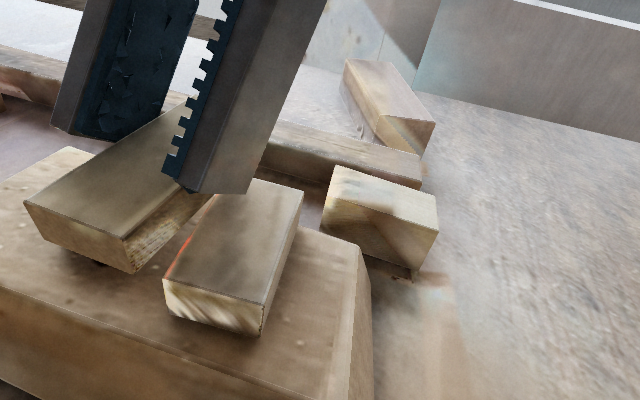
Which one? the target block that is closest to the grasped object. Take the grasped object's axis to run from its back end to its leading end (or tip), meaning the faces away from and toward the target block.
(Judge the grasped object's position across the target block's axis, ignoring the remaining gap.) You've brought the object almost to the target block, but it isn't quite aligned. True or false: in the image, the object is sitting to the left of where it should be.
True
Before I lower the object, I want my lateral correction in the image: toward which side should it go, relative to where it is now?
The right.
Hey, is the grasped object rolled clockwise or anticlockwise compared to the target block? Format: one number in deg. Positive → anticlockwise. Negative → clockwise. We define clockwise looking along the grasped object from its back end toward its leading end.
-14
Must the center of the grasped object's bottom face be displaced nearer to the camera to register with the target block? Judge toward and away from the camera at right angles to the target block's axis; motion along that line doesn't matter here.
Yes
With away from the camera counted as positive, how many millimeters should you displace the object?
-10 mm
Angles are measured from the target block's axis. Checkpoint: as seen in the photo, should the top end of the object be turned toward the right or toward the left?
right
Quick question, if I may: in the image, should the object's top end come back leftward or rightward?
It should come back 2° rightward.
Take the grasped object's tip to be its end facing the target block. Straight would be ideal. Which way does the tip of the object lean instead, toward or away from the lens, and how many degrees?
Away from the lens, 4°
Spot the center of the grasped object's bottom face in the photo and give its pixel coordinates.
(168, 190)
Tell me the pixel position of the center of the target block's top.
(244, 227)
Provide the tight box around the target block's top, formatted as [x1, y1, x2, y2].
[157, 170, 306, 307]
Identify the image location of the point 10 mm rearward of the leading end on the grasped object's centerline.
(163, 160)
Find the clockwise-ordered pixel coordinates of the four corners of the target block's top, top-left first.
(229, 170), (306, 189), (264, 307), (157, 279)
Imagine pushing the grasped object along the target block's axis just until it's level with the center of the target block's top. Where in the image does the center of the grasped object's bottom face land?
(170, 205)
